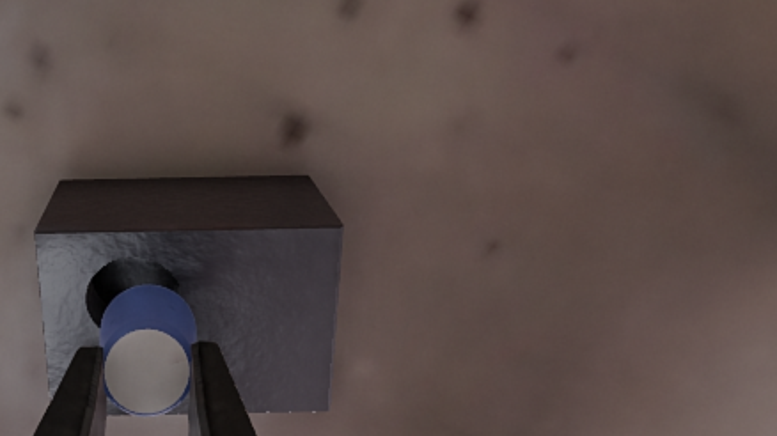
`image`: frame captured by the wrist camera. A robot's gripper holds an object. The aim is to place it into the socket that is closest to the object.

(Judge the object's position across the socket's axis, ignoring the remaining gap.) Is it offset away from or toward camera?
Away

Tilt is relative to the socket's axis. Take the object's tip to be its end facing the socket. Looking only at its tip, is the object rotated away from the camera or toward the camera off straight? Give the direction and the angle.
Away from the camera, 14°

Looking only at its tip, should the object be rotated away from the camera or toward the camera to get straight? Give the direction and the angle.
Toward the camera, 14°

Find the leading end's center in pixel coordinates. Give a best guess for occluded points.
(148, 331)

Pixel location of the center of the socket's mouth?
(133, 300)

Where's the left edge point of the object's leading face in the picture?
(100, 328)

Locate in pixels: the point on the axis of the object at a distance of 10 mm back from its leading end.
(147, 355)

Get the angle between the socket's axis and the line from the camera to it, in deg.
35

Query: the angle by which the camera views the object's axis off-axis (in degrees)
25

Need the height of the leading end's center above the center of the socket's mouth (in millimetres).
7

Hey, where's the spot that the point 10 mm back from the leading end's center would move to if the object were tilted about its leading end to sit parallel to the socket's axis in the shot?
(146, 367)

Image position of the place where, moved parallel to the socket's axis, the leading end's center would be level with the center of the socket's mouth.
(149, 309)

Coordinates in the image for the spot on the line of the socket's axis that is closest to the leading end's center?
(131, 321)
